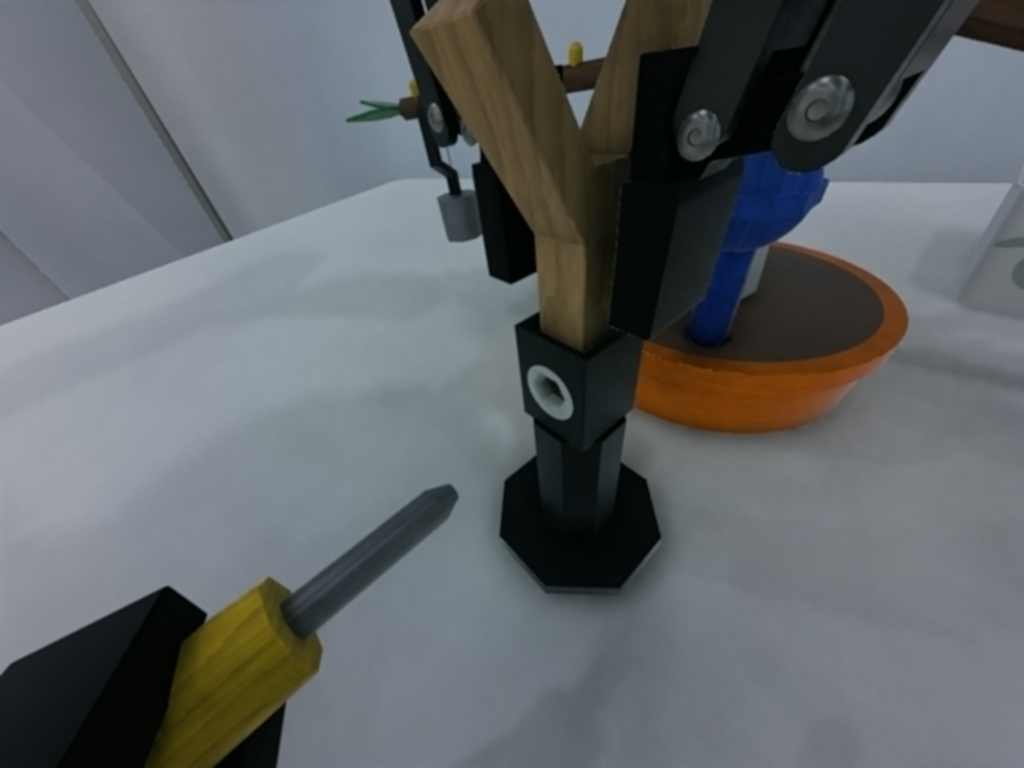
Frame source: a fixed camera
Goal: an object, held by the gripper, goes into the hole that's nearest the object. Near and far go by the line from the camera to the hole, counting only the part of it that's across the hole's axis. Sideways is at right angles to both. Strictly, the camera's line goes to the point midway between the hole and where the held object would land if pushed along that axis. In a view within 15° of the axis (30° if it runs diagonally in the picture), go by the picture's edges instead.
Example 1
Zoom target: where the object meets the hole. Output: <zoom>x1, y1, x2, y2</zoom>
<zoom>210, 210, 680, 680</zoom>
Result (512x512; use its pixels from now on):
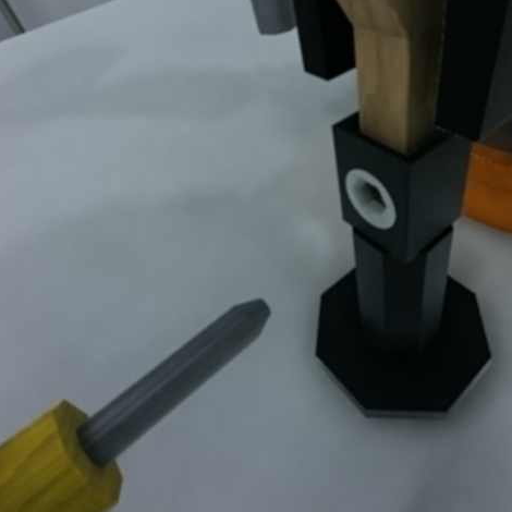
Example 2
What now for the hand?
Shift the object 4.2 mm up in the image and 4.6 mm farther from the camera. Then slide it straight in.
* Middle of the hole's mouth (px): [369, 199]
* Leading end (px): [266, 304]
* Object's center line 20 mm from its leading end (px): [150, 398]
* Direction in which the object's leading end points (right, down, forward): [0.73, -0.52, 0.44]
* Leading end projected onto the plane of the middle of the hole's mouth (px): [391, 209]
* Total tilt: 2°
